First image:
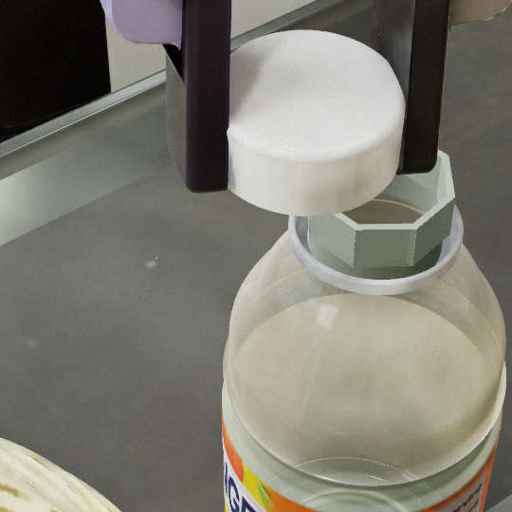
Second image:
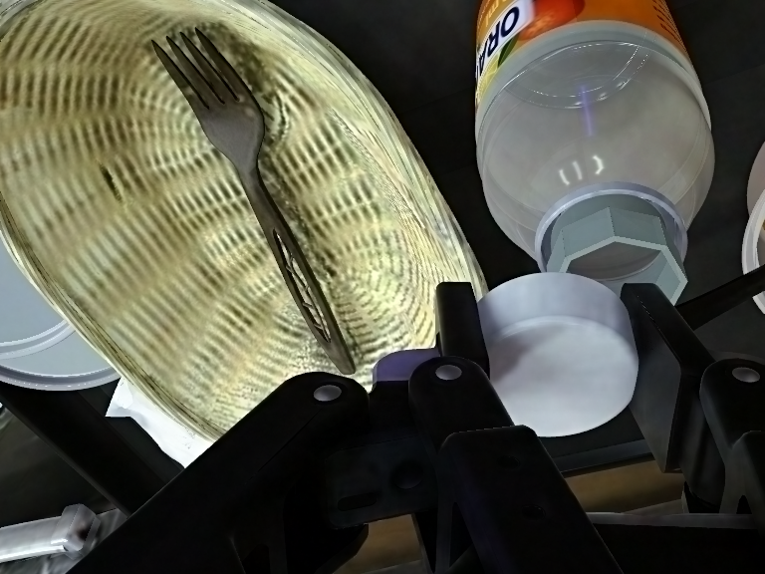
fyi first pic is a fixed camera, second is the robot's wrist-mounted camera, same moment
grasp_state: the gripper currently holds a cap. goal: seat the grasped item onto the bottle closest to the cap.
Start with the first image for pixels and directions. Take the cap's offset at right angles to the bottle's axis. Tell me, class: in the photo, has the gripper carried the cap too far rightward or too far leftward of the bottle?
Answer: It has carried it too far leftward.
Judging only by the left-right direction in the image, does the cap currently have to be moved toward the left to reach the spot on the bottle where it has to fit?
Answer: No
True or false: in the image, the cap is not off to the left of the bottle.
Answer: False
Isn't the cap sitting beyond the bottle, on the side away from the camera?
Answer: No
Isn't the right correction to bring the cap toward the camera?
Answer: No
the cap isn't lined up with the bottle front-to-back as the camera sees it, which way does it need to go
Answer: back, away from the camera
